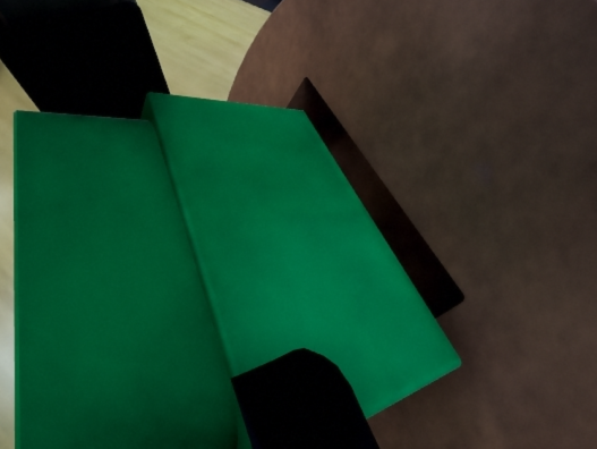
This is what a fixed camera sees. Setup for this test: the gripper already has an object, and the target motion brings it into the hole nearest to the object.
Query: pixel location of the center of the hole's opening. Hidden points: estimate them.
[329, 210]
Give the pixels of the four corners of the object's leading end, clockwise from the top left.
[302, 108], [464, 364], [358, 416], [255, 188]
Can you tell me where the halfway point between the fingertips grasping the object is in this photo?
[182, 297]
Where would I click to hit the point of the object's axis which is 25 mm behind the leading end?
[230, 265]
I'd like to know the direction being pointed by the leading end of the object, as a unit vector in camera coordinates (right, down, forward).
[0.81, -0.01, 0.59]
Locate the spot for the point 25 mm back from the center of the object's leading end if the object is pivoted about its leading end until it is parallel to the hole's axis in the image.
[234, 265]
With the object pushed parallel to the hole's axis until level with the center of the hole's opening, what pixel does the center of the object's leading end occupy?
[345, 246]
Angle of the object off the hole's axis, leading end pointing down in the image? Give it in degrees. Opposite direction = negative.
0
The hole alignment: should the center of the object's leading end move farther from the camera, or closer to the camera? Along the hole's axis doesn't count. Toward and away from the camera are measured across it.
Farther
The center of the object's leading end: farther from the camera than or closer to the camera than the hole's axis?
Closer
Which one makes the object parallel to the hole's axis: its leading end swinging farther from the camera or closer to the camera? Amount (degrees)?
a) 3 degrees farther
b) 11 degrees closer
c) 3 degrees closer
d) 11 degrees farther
a
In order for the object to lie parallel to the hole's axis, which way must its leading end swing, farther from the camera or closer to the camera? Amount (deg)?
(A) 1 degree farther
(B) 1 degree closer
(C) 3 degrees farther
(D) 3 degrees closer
C
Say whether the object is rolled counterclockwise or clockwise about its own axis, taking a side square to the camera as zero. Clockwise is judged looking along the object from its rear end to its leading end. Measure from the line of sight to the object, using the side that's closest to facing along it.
Counterclockwise
